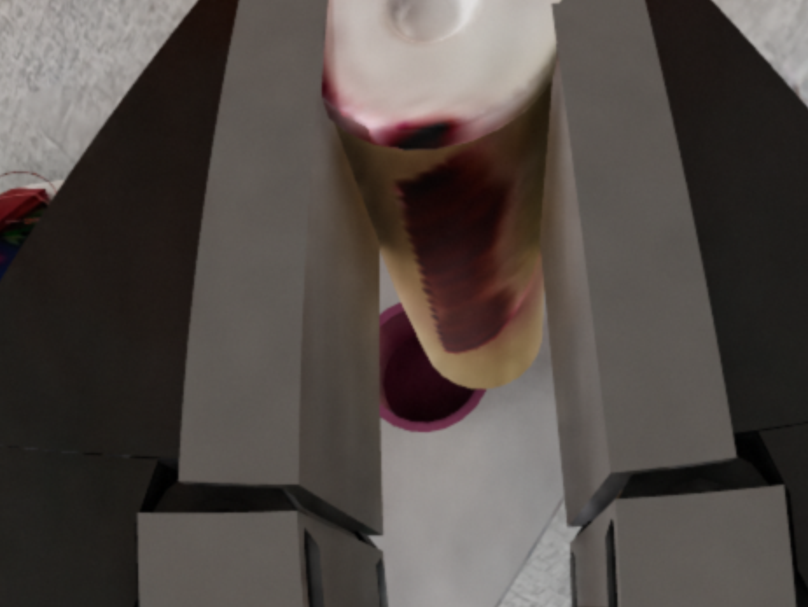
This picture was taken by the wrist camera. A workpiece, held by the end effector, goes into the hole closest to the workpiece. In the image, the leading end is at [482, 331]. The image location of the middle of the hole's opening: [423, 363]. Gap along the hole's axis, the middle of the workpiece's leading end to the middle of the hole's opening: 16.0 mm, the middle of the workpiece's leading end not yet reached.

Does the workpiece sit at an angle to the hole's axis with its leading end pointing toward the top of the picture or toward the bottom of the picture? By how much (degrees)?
3.6° down
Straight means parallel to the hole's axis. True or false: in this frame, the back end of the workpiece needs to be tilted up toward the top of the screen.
False
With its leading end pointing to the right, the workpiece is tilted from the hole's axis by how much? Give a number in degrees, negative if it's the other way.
0.6
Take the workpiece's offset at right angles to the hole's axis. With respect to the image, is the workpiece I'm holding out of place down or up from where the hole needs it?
up
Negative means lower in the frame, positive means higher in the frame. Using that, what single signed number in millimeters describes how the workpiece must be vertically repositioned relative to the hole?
-2 mm
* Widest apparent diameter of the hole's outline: 117 px
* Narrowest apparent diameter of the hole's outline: 114 px
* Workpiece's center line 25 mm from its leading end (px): [471, 269]
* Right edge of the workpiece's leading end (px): [542, 331]
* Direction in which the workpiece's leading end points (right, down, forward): [0.01, 0.51, 0.86]
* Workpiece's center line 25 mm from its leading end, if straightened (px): [472, 282]
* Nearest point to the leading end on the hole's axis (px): [411, 343]
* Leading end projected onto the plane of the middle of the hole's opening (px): [486, 353]
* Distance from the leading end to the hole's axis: 10 mm
